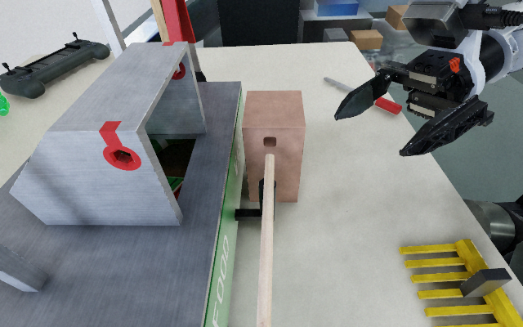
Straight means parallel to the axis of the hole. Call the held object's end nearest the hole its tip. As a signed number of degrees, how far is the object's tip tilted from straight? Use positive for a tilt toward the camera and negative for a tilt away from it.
-6°

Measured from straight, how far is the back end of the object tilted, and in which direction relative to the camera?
6°, toward the camera

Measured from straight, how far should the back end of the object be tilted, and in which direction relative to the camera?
6°, away from the camera
